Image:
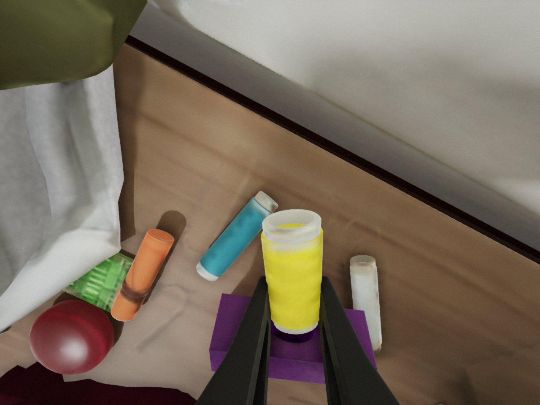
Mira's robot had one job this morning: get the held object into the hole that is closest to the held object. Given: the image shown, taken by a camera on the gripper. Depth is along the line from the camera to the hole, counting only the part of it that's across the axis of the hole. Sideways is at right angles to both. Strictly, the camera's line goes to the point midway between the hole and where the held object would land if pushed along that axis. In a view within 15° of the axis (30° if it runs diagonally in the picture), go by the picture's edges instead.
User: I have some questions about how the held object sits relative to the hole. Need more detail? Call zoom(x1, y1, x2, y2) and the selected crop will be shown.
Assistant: zoom(200, 220, 370, 390)
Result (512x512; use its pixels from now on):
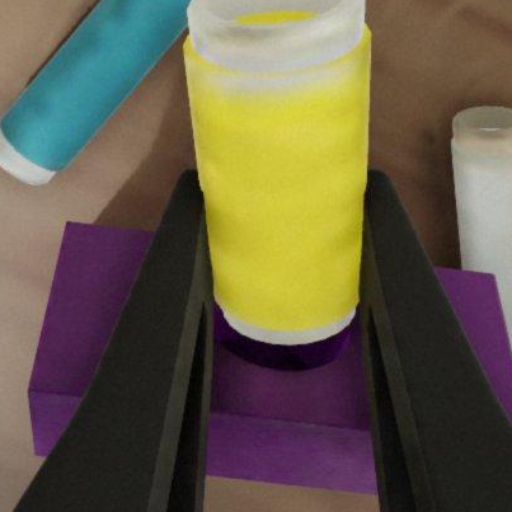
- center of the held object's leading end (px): (288, 310)
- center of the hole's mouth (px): (278, 321)
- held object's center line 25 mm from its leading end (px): (281, 193)
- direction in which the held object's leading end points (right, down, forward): [0.09, 0.84, 0.53]
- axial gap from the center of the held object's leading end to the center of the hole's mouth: 4 mm
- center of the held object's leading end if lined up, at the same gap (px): (283, 309)
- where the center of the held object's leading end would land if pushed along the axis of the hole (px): (283, 322)
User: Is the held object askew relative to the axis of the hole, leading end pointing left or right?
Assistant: right
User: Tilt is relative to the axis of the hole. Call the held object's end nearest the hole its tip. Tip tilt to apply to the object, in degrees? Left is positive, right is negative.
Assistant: +15°
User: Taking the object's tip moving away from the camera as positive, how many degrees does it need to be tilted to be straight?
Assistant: 2°
